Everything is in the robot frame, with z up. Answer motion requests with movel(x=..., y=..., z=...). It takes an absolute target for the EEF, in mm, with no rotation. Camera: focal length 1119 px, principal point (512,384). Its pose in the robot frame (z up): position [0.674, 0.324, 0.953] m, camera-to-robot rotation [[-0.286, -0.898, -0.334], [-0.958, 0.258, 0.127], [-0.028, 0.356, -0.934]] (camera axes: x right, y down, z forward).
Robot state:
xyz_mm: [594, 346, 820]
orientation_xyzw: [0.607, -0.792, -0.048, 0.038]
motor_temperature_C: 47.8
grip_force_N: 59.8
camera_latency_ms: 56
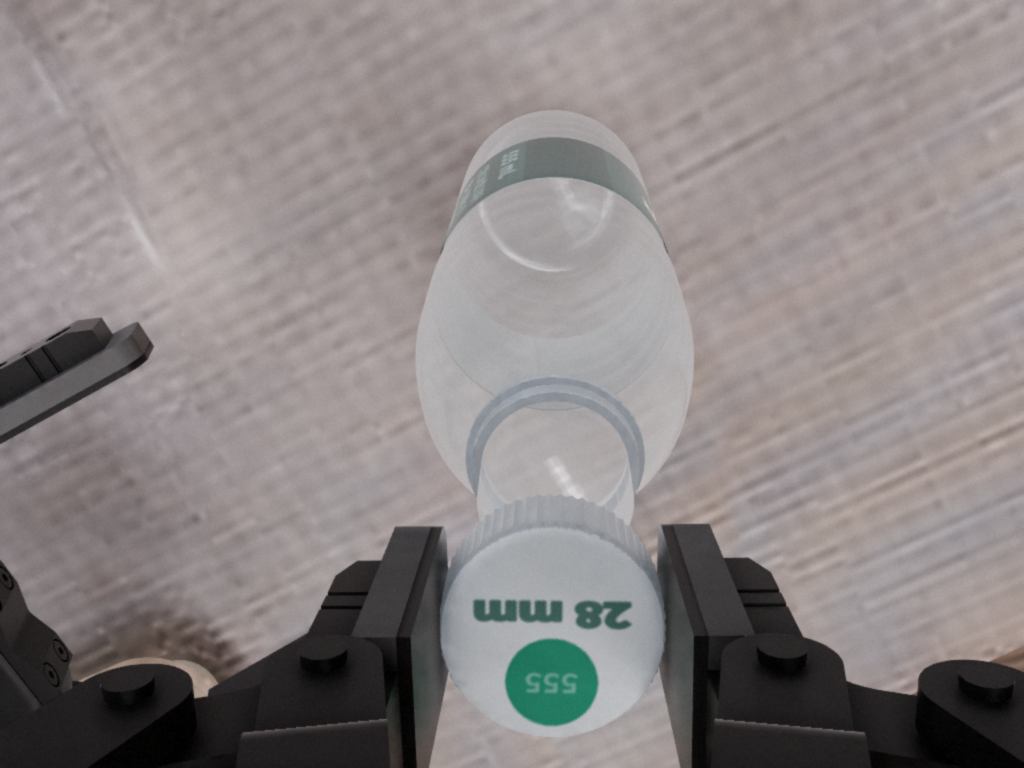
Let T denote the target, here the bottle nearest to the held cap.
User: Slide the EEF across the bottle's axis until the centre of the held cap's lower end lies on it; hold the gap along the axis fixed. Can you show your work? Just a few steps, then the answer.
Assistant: Now at [594, 346, 820]
Move by [1, -1, 0]
x: 594 + 1 = 595
y: 346 - 1 = 345
z: 820 + 0 = 820
=> movel(x=595, y=345, z=820)
